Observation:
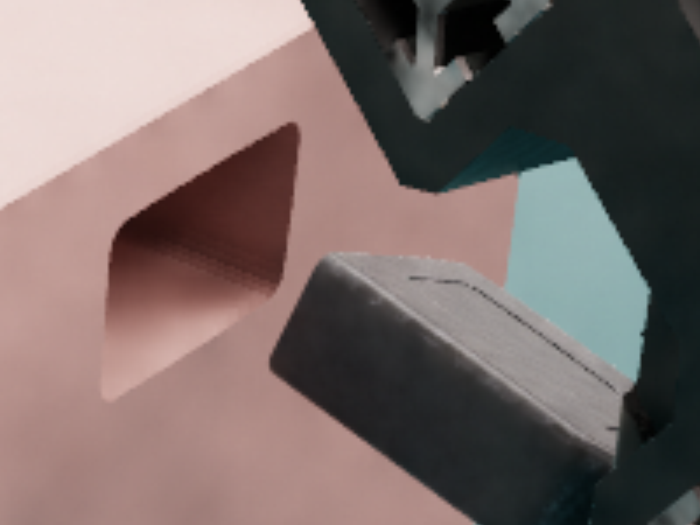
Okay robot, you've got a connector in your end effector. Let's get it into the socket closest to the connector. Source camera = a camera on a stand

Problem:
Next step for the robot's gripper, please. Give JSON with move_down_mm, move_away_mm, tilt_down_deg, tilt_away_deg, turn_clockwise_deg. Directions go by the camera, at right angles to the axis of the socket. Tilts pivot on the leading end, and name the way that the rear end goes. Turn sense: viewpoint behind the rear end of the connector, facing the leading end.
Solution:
{"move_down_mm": 0.7, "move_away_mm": 3.0, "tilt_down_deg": -12, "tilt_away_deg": 4, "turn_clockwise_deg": -22}

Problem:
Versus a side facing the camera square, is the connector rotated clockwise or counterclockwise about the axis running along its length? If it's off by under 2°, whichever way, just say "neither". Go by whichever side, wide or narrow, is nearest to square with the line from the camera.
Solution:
Counterclockwise

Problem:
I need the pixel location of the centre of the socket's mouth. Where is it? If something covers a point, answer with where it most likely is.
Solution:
(201, 260)

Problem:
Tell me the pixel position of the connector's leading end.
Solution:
(363, 312)

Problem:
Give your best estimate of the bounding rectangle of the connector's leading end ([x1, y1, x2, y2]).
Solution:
[255, 244, 467, 377]

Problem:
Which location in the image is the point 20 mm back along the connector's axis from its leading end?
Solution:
(586, 473)

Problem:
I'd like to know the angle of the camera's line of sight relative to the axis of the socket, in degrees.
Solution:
62°

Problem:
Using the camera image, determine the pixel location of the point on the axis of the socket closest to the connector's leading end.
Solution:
(377, 330)

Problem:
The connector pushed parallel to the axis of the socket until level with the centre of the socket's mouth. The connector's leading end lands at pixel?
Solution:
(185, 241)
